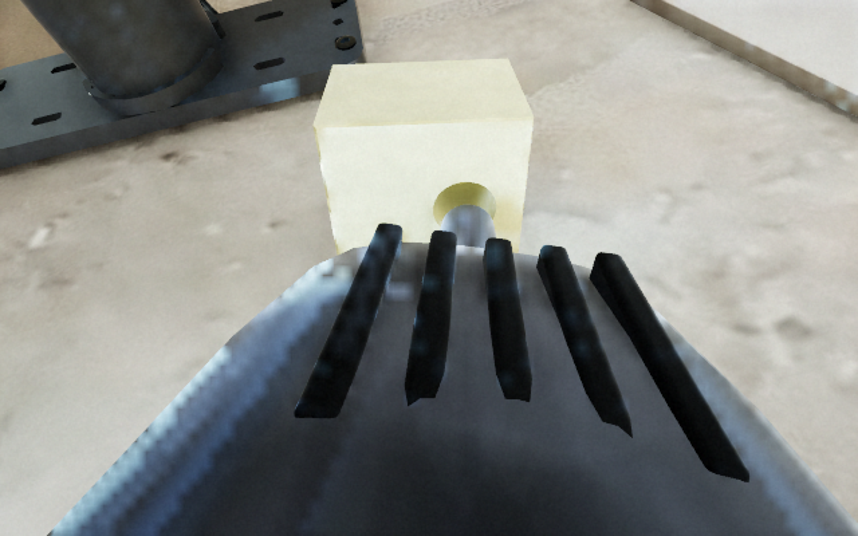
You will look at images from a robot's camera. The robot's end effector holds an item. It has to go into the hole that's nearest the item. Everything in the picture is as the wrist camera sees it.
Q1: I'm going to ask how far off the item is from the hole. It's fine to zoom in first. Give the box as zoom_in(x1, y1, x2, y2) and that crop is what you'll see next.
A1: zoom_in(340, 100, 580, 340)
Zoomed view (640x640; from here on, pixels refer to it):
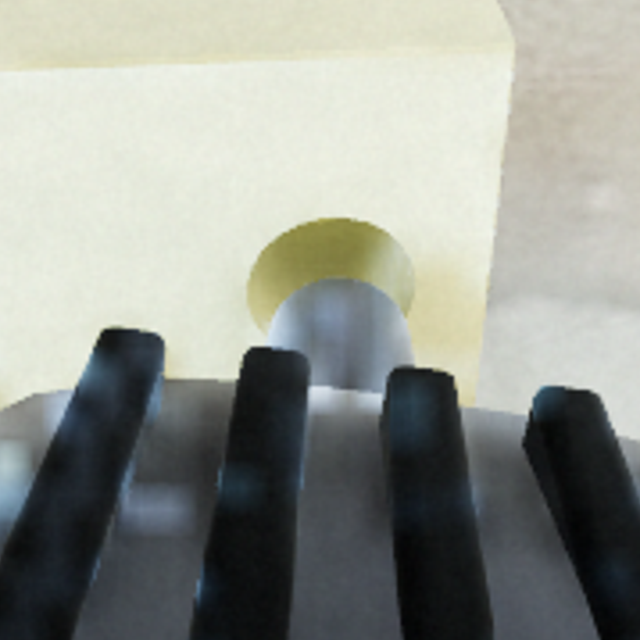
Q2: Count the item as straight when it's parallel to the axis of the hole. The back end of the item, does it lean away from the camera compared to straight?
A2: No
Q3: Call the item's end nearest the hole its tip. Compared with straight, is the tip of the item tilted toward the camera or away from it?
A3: The tip is tilted 14° away from the camera.
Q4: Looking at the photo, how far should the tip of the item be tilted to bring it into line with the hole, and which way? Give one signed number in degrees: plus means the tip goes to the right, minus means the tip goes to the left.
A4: -4°
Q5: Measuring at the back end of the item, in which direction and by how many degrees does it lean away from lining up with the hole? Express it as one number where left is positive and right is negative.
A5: +4°
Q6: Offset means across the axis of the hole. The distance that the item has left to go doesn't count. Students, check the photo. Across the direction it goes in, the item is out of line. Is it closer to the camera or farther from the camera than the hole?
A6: Closer
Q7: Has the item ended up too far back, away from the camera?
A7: No
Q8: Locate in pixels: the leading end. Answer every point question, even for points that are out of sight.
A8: (338, 340)
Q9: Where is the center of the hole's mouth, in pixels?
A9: (331, 291)
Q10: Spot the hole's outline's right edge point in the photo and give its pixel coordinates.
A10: (415, 277)
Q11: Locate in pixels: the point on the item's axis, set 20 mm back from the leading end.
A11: (335, 449)
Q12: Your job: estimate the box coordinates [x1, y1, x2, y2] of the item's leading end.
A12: [268, 273, 410, 404]
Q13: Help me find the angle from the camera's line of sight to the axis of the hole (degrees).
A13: 35
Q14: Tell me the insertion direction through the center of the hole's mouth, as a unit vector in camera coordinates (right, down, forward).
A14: [-0.03, -0.65, 0.76]
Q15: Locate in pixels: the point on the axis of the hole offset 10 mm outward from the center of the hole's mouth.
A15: (341, 358)
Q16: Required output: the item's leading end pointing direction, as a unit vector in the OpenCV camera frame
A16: [0.08, -0.45, 0.89]
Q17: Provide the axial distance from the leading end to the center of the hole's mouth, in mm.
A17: 9.7
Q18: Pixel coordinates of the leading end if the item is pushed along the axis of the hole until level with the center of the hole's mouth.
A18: (329, 276)
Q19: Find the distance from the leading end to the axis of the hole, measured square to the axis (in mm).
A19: 1.6
